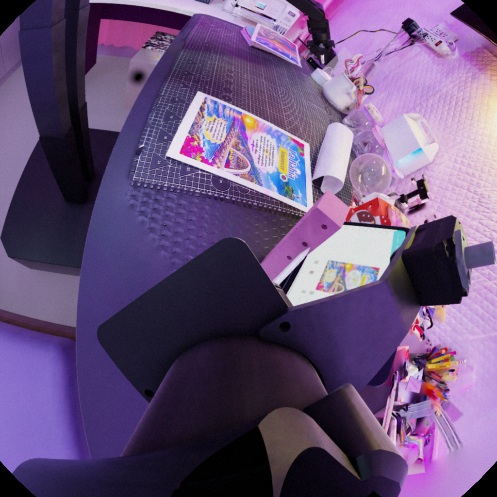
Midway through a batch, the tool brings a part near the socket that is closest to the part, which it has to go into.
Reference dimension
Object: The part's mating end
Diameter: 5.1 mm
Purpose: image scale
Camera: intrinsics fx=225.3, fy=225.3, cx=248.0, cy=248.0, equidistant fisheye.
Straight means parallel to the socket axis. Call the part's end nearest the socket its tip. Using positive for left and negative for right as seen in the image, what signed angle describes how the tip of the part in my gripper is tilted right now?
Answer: -8°
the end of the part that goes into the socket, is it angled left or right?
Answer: right
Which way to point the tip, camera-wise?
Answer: Toward the camera.
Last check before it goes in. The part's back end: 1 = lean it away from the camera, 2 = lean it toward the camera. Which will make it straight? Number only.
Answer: 1
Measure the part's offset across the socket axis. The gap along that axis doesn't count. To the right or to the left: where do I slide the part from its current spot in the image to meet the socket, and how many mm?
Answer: To the left, 7 mm
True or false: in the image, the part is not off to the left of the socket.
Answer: True
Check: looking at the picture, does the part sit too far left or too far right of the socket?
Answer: Too far right
